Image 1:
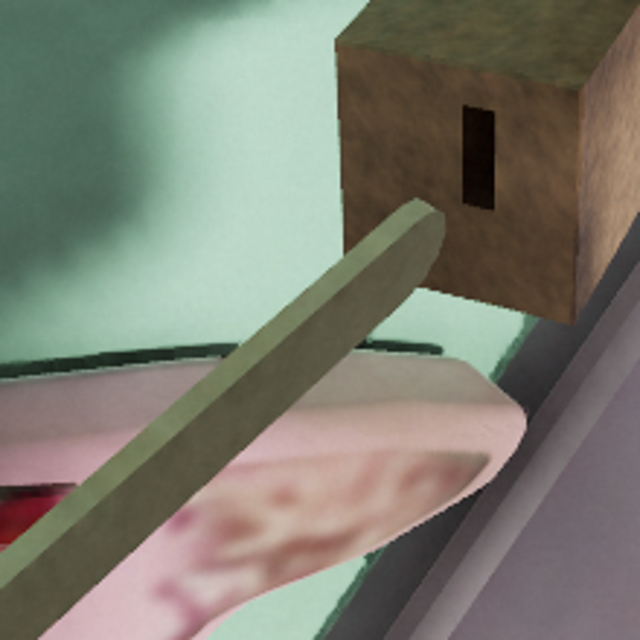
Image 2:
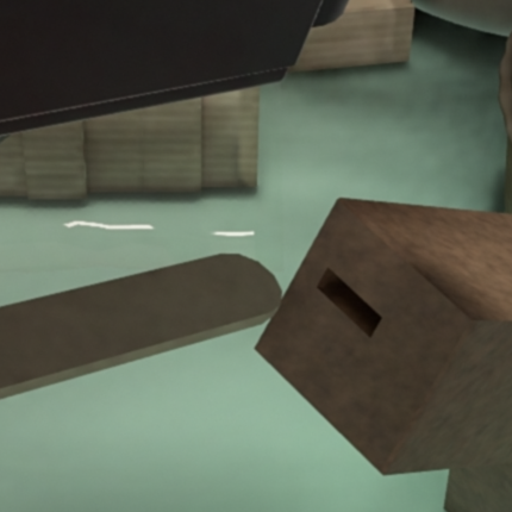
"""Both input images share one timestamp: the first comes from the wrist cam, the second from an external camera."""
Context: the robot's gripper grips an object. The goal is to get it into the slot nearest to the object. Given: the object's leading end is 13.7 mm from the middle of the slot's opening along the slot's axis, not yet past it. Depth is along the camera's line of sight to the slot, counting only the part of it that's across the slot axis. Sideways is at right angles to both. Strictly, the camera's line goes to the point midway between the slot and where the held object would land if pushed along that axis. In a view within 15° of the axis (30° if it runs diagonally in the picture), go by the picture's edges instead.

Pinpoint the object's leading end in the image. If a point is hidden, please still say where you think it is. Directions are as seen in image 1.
[436, 225]
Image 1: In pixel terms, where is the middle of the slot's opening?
[478, 158]
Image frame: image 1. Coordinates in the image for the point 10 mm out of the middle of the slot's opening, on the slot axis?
[436, 216]
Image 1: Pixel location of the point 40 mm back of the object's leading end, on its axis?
[113, 513]
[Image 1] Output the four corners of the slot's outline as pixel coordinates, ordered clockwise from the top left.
[462, 104], [495, 111], [494, 211], [462, 203]
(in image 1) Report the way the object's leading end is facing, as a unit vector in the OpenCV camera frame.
[0.65, -0.49, 0.58]
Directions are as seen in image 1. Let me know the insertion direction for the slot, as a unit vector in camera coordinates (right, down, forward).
[0.47, -0.50, 0.73]
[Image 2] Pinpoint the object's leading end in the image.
[270, 280]
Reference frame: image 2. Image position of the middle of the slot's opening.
[349, 302]
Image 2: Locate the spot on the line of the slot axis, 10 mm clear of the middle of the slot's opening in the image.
[295, 300]
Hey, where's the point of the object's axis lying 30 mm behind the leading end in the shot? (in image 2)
[67, 334]
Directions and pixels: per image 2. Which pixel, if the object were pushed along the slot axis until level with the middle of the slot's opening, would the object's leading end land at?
[344, 283]
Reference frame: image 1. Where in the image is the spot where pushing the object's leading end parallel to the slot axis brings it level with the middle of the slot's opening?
[494, 144]
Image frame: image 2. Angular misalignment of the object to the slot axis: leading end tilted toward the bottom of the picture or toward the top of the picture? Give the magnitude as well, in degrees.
up, 12°
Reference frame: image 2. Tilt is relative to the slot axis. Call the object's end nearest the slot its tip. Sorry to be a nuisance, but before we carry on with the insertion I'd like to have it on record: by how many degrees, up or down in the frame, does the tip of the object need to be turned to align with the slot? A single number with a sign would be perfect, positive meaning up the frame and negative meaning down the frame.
-12°
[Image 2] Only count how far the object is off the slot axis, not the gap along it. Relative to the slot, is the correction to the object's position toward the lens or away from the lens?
Toward the lens
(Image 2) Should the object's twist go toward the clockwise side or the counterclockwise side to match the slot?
counterclockwise
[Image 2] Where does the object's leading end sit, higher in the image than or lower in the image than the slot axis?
higher
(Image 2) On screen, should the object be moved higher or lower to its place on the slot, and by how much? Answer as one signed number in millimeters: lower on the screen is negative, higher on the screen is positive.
-2 mm
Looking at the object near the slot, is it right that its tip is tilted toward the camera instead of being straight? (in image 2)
Yes
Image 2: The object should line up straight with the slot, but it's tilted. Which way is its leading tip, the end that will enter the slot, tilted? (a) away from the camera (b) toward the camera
b
